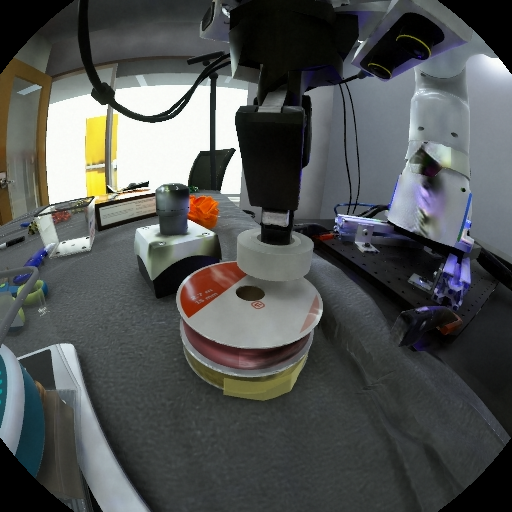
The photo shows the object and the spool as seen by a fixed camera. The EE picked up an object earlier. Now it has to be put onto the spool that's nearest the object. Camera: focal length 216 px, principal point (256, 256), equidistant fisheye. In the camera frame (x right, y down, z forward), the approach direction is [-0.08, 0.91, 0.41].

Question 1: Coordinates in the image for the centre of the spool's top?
(250, 292)

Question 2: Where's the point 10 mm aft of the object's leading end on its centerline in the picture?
(274, 250)

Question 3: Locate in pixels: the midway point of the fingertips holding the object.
(277, 244)

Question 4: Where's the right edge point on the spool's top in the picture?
(322, 298)

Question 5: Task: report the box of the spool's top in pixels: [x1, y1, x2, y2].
[175, 260, 322, 347]

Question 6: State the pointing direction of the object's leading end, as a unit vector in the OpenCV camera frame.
[-0.05, 0.91, 0.41]

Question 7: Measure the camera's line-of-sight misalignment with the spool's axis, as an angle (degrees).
56 degrees

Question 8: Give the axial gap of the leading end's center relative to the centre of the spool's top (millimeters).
12.7 mm

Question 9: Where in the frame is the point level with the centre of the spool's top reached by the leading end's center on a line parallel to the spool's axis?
(271, 277)

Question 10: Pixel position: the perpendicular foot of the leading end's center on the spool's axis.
(251, 275)

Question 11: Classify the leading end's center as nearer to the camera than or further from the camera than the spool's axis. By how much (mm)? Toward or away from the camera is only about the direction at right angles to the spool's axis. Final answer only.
Further, 22.7 mm

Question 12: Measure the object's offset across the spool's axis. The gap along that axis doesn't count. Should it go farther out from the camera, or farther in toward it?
Farther in toward the camera, 22.7 mm.

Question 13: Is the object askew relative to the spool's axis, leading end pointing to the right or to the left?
Right

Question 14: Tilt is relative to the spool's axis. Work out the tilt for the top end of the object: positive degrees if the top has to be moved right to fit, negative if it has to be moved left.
+2°

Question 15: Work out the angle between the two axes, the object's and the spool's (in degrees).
2 degrees
